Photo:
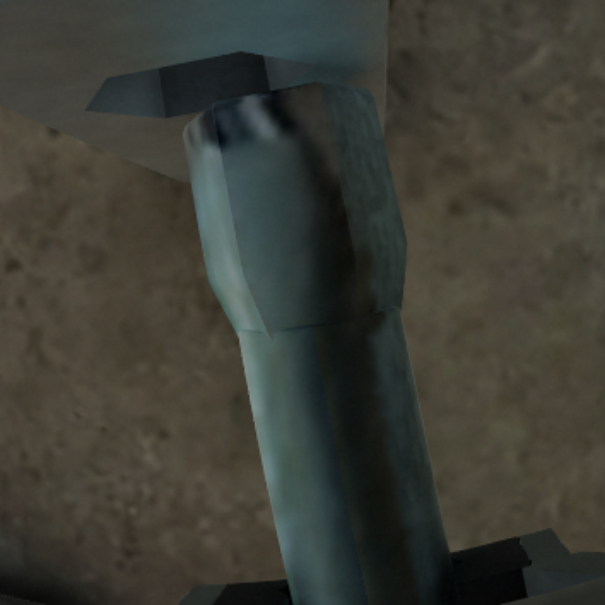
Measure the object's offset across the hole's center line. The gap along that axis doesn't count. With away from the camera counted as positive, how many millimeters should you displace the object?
-10.5 mm

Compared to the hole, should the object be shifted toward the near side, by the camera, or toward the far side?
Toward the near side, 10.5 mm.

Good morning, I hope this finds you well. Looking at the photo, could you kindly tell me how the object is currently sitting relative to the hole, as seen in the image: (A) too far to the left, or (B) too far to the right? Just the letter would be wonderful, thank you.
B

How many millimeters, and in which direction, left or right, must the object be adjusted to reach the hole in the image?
9.7 mm, left
